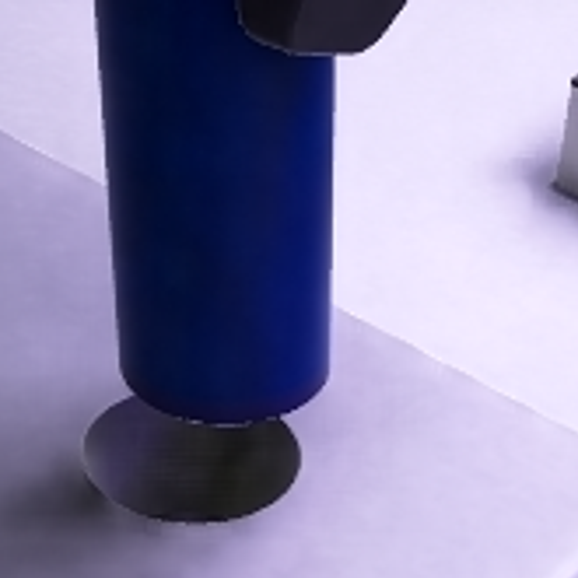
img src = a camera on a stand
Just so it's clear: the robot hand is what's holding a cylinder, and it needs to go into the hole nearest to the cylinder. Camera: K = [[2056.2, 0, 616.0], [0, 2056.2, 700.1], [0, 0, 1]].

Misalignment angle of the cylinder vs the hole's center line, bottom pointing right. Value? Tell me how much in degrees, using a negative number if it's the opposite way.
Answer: 3

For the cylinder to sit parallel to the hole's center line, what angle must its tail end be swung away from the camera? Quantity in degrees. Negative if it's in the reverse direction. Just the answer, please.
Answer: -2

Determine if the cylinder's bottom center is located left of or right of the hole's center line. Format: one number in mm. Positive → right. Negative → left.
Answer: 2.4

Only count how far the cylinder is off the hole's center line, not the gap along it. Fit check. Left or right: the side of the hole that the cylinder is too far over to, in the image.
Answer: Right
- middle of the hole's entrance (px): (192, 451)
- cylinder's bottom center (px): (226, 367)
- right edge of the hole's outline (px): (300, 456)
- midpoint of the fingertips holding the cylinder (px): (213, 9)
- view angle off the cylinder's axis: 55 deg
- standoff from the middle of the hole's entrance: 7.9 mm
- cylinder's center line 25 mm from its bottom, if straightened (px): (233, 74)
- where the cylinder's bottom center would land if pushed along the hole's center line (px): (223, 446)
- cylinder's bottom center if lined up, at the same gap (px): (193, 371)
